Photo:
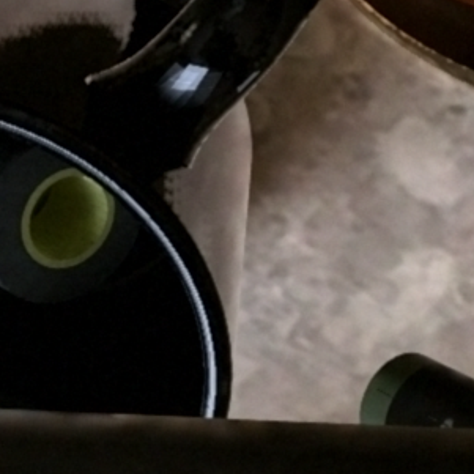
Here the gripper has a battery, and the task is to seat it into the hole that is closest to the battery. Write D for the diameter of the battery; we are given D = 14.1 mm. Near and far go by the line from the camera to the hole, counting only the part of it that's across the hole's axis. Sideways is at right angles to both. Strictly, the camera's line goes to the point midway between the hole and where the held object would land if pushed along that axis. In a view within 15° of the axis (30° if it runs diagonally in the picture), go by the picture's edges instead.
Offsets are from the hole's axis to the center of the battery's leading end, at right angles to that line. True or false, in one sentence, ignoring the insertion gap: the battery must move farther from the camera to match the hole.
False, it must not move farther from the camera.
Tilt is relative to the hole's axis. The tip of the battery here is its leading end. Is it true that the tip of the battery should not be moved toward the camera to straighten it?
No
